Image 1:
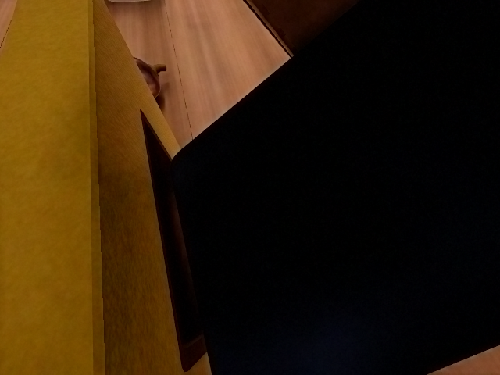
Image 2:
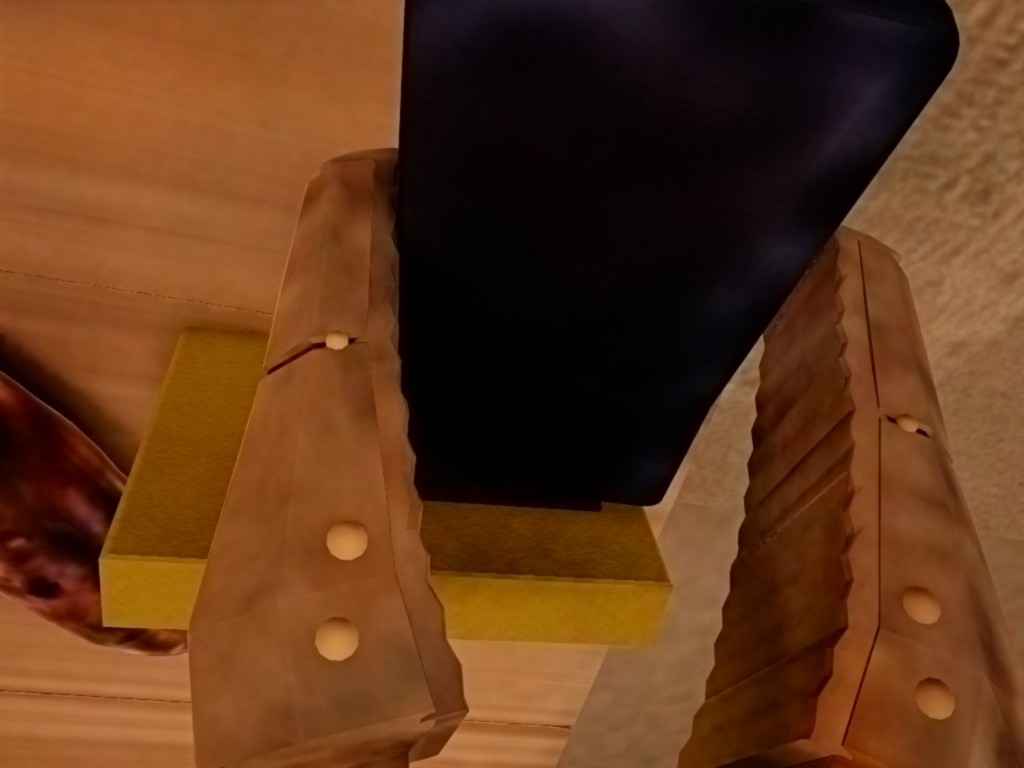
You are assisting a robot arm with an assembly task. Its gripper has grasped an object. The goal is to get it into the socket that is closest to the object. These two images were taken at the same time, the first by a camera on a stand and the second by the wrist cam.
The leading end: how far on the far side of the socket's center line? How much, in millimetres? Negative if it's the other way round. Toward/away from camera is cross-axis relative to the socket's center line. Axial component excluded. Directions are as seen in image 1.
-11.7

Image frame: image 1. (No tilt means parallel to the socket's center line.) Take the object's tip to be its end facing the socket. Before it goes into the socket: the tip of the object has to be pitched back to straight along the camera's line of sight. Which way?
Toward the lens

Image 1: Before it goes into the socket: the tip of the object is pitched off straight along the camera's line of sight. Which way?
Away from the lens

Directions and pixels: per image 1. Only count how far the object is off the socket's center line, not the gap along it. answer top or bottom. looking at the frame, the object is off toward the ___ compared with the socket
bottom

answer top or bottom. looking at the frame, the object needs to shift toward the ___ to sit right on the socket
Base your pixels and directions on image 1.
top

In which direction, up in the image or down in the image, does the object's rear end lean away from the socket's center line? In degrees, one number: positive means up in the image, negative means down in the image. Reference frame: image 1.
12

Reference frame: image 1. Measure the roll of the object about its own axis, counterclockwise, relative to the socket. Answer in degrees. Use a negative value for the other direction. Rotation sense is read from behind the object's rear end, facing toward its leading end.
-7

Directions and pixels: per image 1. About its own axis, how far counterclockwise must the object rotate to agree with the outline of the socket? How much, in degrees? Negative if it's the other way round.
7

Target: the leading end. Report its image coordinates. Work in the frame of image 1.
(224, 263)

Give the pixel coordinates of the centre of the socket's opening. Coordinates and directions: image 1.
(179, 225)

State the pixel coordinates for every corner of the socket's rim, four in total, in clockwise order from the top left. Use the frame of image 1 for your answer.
(143, 118), (178, 173), (214, 328), (182, 351)

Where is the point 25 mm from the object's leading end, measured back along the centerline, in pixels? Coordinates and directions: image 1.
(307, 214)

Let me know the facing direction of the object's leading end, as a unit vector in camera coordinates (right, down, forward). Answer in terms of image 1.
[-0.80, 0.54, 0.25]

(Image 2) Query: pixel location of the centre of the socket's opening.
(445, 450)

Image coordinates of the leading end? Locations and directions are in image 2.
(530, 435)

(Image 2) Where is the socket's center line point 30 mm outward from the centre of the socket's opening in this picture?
(465, 338)

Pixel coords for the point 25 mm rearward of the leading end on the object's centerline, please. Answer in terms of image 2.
(549, 376)

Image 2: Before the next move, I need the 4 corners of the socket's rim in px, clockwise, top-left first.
(312, 399), (562, 420), (587, 505), (303, 487)

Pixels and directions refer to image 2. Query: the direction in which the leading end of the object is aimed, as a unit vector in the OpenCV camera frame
[-0.14, 0.52, 0.84]

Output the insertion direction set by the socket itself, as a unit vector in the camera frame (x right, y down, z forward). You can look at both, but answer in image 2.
[-0.18, 0.84, 0.51]

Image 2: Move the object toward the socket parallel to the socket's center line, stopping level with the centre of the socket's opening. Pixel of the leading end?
(520, 474)

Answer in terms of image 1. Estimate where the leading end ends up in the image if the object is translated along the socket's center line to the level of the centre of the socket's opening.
(183, 278)
